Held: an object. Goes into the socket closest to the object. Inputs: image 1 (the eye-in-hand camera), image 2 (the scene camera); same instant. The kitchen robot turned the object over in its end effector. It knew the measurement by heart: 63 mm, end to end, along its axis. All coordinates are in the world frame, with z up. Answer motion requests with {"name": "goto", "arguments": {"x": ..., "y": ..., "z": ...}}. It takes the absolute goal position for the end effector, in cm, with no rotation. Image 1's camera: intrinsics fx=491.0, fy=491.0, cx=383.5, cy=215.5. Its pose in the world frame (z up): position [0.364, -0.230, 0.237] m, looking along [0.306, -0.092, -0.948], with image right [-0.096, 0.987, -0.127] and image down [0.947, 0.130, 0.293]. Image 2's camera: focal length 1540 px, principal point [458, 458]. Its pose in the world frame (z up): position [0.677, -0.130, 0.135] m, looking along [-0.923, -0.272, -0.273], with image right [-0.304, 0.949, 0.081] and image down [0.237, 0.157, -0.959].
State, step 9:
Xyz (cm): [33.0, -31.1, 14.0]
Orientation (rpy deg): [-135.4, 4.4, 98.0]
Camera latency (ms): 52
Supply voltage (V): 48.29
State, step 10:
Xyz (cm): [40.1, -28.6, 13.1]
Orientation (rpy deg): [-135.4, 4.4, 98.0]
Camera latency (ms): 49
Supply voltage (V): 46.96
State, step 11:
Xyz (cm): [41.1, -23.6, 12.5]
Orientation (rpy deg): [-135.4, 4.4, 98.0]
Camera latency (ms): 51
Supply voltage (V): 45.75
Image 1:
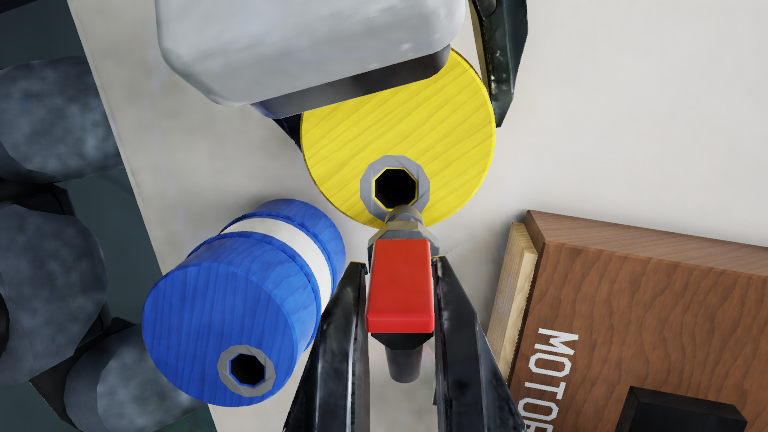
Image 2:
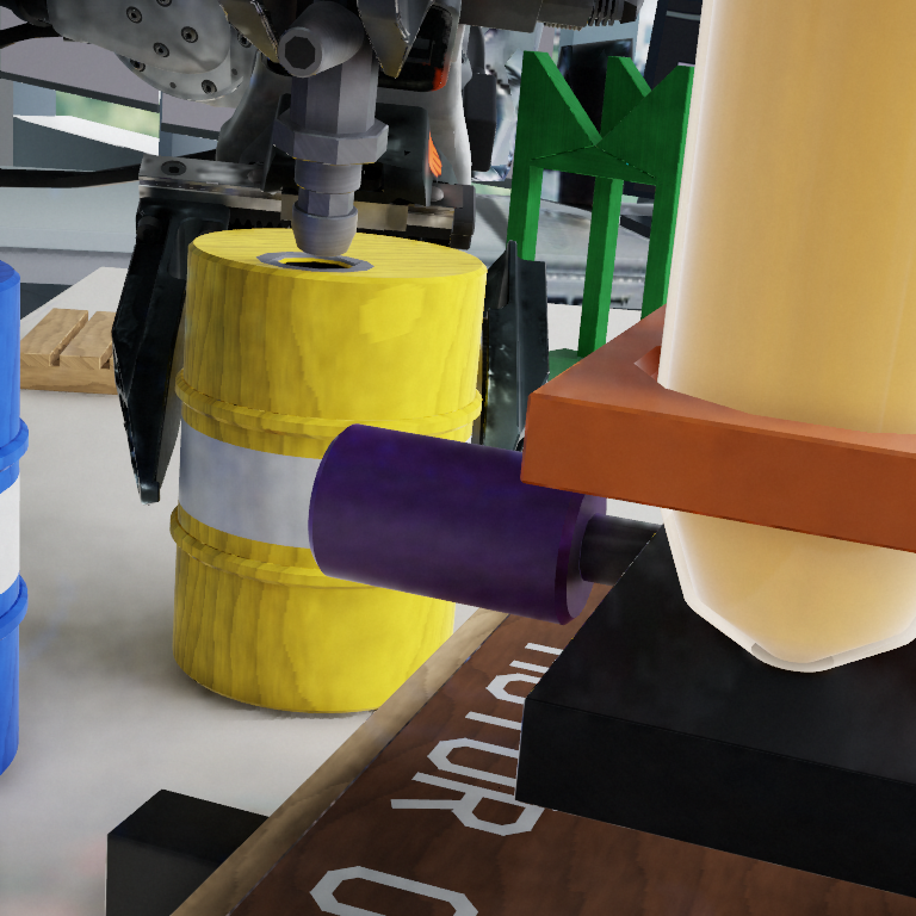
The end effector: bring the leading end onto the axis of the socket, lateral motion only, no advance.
{"name": "goto", "arguments": {"x": 40.4, "y": -24.0, "z": 12.5}}
